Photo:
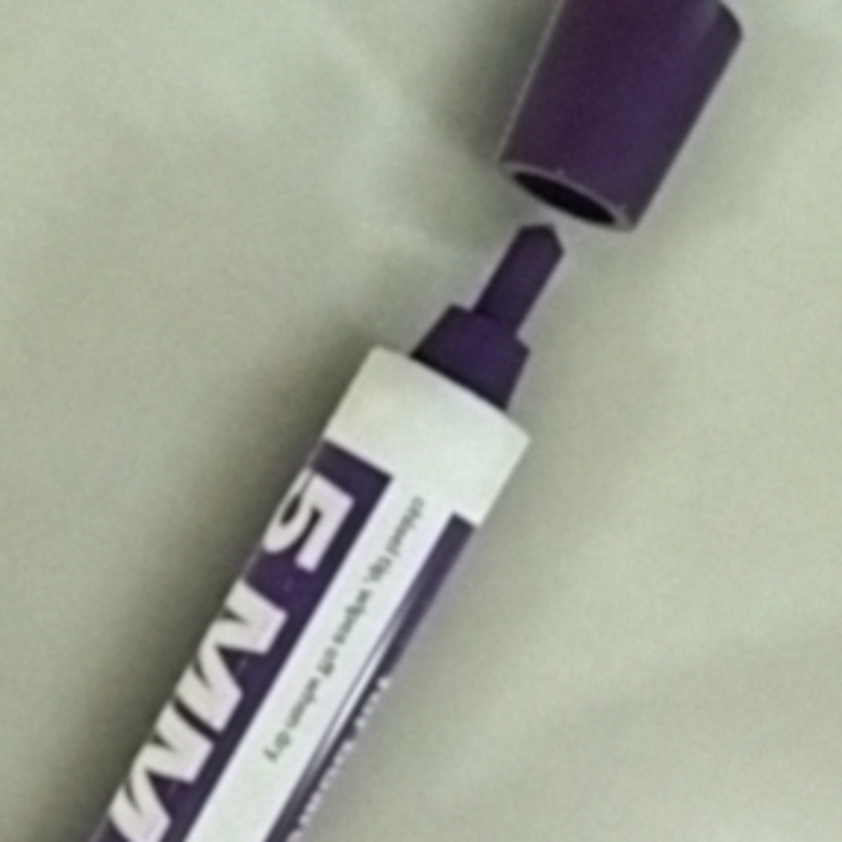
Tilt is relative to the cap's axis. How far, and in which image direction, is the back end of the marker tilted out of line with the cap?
5° to the left
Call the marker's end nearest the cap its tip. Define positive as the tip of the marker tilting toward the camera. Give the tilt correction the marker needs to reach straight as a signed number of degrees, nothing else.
2
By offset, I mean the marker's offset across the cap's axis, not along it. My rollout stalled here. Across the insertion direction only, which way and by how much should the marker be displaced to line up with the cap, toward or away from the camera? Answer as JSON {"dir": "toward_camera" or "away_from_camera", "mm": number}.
{"dir": "away_from_camera", "mm": 4}
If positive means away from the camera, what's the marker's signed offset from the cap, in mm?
-4 mm
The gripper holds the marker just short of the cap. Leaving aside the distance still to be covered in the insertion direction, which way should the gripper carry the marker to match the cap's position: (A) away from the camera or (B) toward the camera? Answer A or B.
A
